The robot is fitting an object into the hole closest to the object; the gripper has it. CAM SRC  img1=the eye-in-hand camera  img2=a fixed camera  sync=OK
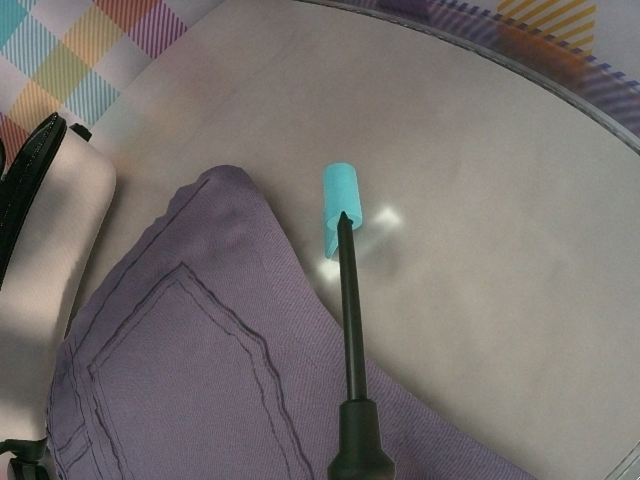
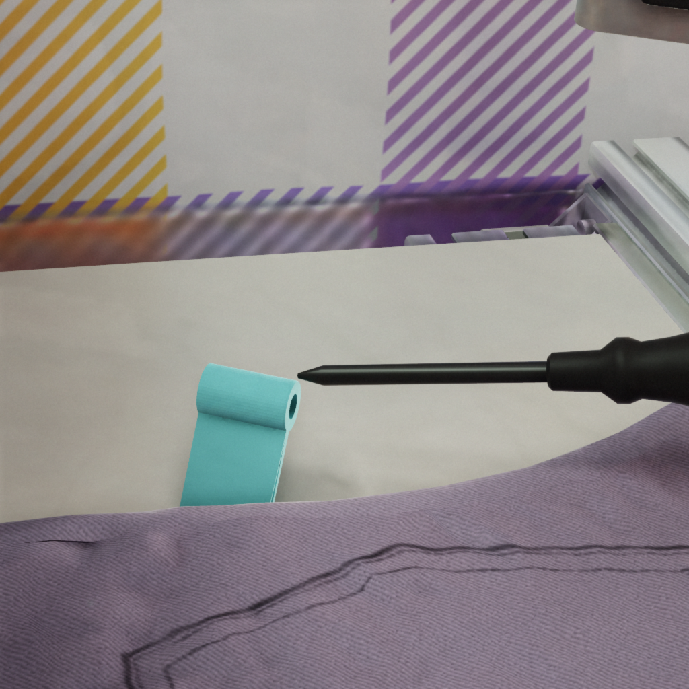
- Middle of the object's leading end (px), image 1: (343, 212)
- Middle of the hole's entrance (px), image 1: (344, 223)
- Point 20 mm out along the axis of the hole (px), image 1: (349, 271)
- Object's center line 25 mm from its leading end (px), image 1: (348, 270)
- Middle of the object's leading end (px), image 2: (298, 375)
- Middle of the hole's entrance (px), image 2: (293, 406)
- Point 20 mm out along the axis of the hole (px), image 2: (366, 421)
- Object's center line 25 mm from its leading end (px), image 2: (391, 374)
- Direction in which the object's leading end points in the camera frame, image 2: [-0.96, 0.02, 0.27]
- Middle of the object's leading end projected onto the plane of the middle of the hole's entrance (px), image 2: (297, 375)
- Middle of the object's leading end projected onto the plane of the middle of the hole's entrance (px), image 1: (343, 211)
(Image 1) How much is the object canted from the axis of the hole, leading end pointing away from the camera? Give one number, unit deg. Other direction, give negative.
12
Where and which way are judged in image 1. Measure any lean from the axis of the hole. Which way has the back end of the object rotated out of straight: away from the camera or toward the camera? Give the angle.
Toward the camera, 12°
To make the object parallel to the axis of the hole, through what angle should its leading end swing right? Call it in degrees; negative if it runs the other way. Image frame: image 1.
-1
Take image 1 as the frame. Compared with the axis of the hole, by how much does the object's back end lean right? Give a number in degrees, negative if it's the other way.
-1
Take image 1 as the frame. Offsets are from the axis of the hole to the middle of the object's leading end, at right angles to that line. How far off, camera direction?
9 mm too close to the camera.
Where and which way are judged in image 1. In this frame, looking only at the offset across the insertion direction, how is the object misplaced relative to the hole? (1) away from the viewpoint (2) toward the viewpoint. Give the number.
2
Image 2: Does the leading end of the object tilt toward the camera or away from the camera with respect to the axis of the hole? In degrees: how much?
Away, 4°
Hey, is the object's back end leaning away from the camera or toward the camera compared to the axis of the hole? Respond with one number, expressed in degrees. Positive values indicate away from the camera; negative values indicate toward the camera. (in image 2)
-4
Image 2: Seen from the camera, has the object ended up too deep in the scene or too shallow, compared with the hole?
Too shallow
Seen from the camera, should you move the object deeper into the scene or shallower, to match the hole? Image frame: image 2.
Deeper
